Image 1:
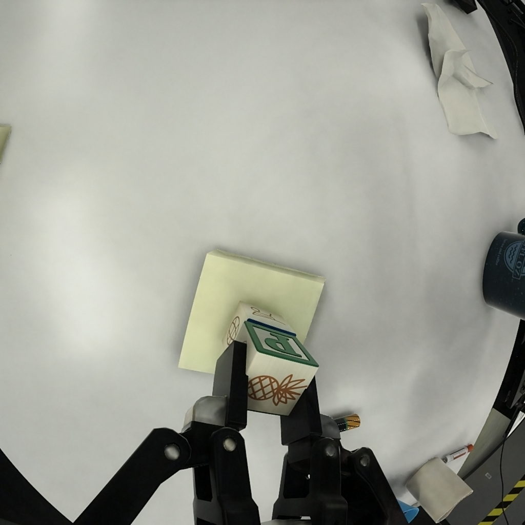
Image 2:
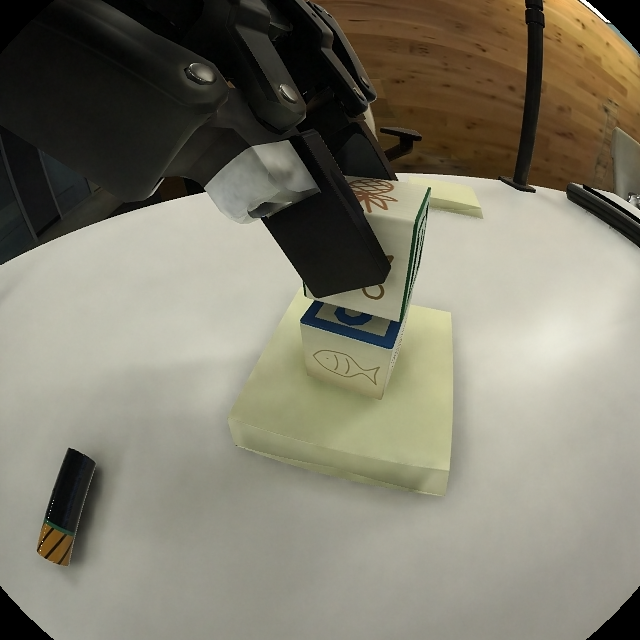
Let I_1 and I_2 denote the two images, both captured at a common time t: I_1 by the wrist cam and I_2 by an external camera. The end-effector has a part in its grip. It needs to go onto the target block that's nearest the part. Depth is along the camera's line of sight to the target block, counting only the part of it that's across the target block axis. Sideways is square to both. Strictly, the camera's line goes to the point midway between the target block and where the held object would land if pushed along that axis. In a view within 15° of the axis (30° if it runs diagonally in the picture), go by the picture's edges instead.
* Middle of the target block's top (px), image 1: (262, 350)
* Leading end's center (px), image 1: (259, 353)
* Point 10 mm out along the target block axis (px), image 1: (266, 359)
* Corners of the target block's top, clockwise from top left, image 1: (248, 317), (297, 334), (274, 377), (226, 365)
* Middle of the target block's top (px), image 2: (360, 303)
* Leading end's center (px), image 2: (366, 281)
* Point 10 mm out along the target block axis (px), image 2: (361, 278)
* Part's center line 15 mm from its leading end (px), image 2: (368, 239)
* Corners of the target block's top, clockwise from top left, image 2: (335, 270), (413, 288), (393, 348), (298, 321)
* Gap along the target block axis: 6.4 mm
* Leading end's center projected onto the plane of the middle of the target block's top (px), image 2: (365, 297)
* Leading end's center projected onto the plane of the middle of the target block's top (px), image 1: (256, 347)

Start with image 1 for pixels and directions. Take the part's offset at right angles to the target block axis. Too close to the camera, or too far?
Too close.

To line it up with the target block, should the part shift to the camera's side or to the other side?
the other side

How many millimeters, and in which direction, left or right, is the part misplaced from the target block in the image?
2.2 mm, left

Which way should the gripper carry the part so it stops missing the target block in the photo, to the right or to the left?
It should carry it to the right.

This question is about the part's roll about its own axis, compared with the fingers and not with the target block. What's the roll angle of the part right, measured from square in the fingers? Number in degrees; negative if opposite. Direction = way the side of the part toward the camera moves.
0

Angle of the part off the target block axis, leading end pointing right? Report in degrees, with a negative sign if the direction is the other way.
0

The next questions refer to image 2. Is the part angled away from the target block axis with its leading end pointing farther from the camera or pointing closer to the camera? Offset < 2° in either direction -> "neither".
neither
